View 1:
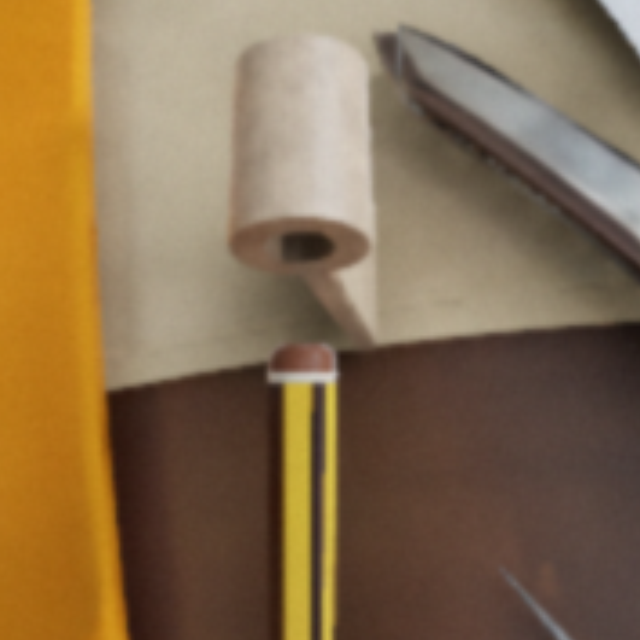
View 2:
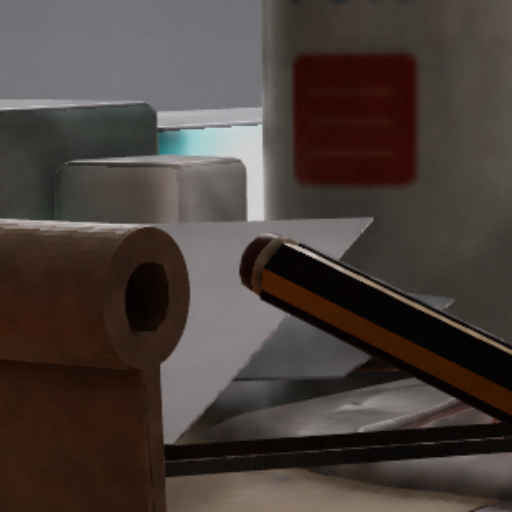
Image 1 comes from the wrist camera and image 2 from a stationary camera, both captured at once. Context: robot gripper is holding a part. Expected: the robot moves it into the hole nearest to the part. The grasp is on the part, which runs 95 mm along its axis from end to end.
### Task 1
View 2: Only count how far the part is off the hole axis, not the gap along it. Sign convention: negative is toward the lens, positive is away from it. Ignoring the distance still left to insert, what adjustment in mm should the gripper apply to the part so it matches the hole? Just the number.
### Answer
-1

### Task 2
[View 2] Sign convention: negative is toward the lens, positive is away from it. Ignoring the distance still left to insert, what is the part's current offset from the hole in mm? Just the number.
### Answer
1

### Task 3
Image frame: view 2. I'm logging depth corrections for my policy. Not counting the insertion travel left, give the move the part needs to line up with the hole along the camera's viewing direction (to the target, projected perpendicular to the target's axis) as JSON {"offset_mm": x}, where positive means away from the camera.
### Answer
{"offset_mm": -1}

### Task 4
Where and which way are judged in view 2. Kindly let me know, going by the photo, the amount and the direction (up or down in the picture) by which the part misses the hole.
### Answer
Up, 5 mm

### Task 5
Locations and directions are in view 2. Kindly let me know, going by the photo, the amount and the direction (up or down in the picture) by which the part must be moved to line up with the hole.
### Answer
Down, 5 mm

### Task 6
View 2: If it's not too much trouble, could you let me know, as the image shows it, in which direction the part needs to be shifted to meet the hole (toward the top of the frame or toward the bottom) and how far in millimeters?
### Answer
Toward the bottom of the frame, 5 mm

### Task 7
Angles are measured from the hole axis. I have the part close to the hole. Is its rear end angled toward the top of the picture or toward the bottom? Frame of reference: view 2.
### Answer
Bottom

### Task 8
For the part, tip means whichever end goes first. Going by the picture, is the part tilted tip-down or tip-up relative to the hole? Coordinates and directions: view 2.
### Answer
tip-up

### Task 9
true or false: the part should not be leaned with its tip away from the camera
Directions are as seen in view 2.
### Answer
true
